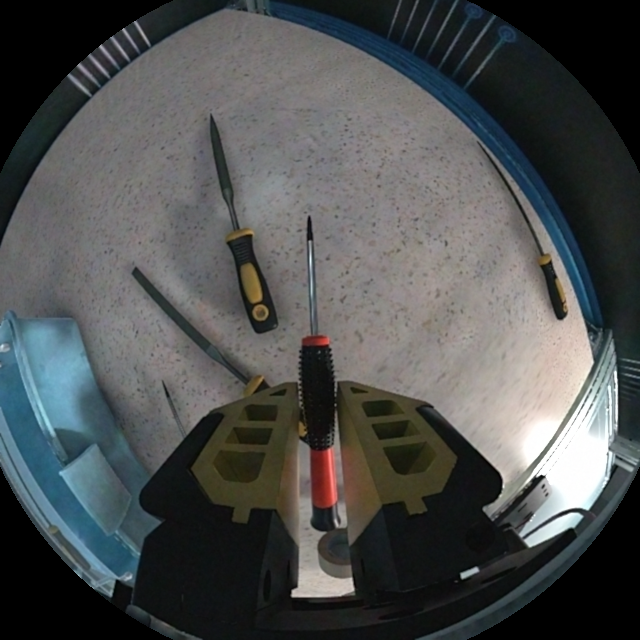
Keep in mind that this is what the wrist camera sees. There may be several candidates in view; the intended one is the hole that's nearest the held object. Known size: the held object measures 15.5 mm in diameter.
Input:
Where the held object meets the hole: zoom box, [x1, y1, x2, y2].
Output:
[230, 430, 440, 640]
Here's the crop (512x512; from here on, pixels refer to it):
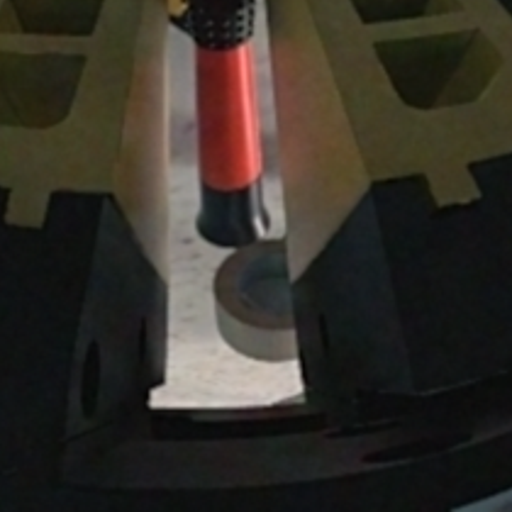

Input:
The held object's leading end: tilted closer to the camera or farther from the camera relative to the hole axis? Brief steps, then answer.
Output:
If it were straight, the held object would be seen about 39° from end-on
It's seen about 43° from end-on
Its tail end leans 43 - 39 = 4° farther from the camera, so its leading end points closer to the camera
Answer: closer

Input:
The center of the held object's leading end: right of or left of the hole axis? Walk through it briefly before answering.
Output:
Leading end at (233, 227), hole at (278, 281)
Gap along the axis ≈ 32.5 mm
Pushed straight in, it lands at (237, 301)
Its miss has a component of 40.9 px left
Scale that way ≈ 4.21 px/mm
Offset = 40.9 / 4.21 = 9.7 mm
Answer: left

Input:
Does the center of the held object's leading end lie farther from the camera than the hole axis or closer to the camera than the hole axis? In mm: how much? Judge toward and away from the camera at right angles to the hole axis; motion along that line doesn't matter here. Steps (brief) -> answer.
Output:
Leading end at (233, 227), hole at (278, 281)
Gap along the axis ≈ 32.5 mm
Pushed straight in, it lands at (237, 301)
Its miss has a component of 18.6 px closer to the camera
Scale that way ≈ 3.04 px/mm
Offset = 18.6 / 3.04 = 6.1 mm
Answer: 6.1 mm closer
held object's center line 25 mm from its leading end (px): (227, 141)
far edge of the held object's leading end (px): (233, 203)
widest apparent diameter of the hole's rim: 80 px
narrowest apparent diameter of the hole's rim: 57 px
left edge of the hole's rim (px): (237, 282)
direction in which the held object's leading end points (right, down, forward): [0.05, 1.00, -0.02]
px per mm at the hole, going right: 4.1
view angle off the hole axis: 34 deg
